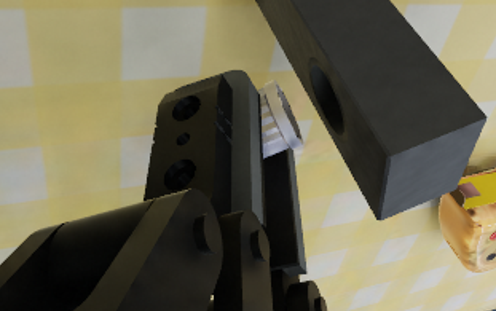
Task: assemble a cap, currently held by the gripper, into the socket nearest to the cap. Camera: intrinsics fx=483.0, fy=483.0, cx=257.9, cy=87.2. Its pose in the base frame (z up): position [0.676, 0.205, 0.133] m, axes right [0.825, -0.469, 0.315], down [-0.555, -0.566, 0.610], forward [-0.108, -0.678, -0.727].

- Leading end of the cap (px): [289, 112]
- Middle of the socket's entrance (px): [327, 100]
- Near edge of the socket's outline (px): [336, 96]
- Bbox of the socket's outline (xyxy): [311, 64, 344, 135]
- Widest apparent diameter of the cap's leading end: 71 px
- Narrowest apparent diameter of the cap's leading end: 7 px
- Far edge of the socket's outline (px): [319, 103]
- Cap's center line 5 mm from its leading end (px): [270, 120]
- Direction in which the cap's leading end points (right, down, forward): [0.90, -0.41, -0.14]
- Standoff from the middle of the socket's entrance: 9.3 mm
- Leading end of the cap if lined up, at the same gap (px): [291, 114]
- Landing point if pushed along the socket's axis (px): [324, 98]
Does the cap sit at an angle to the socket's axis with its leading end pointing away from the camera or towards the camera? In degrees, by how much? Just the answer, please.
Towards, 15°
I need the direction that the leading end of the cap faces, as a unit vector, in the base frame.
[0.99, -0.10, 0.14]
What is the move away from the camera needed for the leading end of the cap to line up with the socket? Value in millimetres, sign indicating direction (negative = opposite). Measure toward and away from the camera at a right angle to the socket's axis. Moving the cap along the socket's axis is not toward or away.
-1.8
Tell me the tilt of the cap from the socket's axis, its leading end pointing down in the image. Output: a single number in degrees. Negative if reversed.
-3
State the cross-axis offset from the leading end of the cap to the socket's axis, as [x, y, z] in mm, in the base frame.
[0.3, 0.8, 1.6]
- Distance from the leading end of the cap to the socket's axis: 1.9 mm
